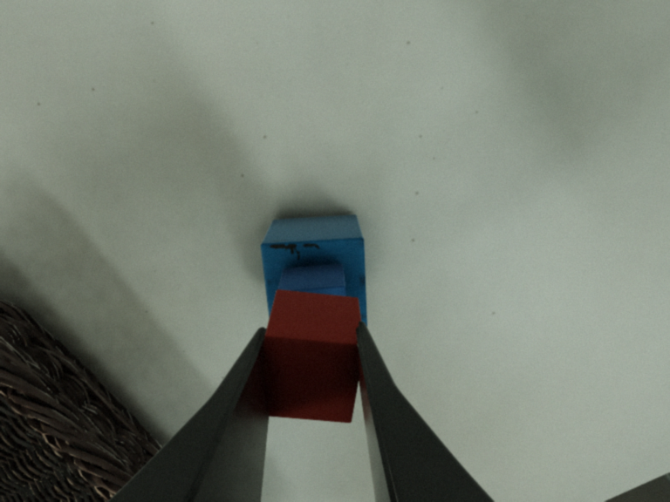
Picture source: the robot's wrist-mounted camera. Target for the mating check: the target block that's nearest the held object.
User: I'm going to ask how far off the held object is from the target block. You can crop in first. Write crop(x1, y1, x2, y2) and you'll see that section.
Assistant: crop(180, 150, 450, 420)
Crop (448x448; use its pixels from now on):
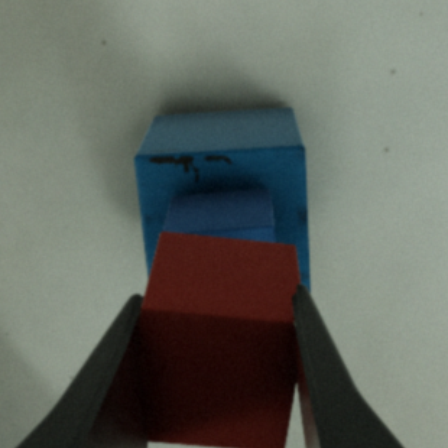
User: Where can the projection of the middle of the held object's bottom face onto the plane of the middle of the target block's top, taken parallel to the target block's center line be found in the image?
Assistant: (225, 239)
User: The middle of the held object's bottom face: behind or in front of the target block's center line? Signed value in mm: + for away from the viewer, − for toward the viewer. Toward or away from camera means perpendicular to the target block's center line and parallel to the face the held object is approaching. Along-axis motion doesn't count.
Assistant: -12.4
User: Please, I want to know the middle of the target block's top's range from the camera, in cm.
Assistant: 18.5 cm
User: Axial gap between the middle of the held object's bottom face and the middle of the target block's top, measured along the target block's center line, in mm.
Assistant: 30.2 mm
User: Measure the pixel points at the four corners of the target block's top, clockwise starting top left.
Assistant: (159, 234), (274, 225), (282, 327), (173, 335)
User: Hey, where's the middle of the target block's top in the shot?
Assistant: (222, 282)
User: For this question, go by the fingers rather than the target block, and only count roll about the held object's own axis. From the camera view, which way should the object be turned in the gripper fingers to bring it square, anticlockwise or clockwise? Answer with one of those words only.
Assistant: anticlockwise
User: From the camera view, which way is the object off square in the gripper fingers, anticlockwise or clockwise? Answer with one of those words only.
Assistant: clockwise
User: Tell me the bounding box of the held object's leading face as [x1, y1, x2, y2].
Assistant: [151, 229, 296, 357]
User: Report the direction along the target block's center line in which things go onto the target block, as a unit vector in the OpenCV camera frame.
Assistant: [-0.01, -0.31, 0.95]
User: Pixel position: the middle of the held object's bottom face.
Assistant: (221, 296)
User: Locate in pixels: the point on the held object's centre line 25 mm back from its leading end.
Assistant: (216, 371)
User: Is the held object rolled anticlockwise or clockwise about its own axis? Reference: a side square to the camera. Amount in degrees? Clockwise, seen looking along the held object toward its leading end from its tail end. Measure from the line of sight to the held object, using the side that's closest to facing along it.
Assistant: clockwise, 3°
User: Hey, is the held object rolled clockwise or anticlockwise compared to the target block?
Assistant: clockwise
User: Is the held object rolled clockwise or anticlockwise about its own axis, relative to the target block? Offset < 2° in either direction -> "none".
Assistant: clockwise
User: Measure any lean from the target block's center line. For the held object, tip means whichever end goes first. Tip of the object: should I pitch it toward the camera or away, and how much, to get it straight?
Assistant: Away, 4°
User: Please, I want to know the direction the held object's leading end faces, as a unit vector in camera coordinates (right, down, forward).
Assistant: [-0.01, -0.38, 0.93]
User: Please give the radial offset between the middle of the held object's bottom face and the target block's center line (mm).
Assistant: 12.4 mm
